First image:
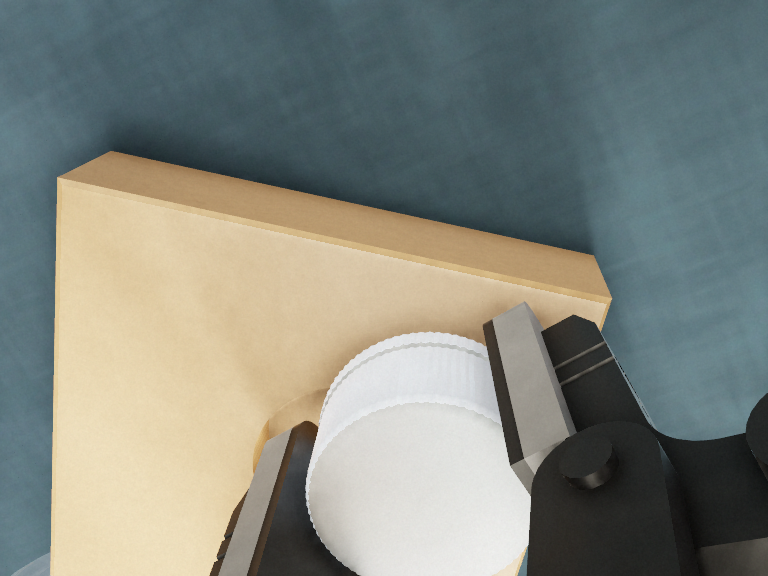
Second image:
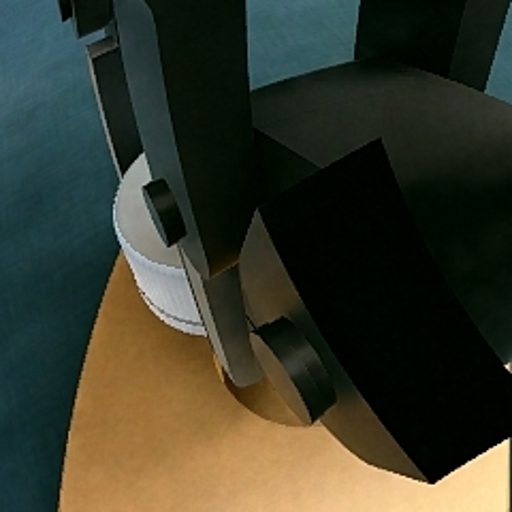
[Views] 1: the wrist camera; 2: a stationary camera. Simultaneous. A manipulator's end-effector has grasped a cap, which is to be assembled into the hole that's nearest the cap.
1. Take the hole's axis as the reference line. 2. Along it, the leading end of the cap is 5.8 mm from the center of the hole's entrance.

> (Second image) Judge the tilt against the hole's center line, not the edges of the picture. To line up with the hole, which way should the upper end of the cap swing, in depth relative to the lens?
Toward the lens
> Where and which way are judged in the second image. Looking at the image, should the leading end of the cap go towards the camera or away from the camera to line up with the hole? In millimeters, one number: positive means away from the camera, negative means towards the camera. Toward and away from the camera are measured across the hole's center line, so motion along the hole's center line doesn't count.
-14.0
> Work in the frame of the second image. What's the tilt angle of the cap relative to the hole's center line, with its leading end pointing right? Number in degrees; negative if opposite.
-0.8
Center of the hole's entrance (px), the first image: [352, 476]
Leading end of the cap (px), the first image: [427, 426]
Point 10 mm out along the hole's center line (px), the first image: [343, 515]
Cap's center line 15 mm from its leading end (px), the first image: [429, 490]
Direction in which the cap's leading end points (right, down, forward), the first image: [0.04, -0.39, 0.92]
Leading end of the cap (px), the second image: [227, 252]
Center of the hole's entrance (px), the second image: [307, 330]
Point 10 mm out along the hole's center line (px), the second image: [308, 304]
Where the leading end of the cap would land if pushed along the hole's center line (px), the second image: [230, 270]
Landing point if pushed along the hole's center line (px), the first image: [429, 406]
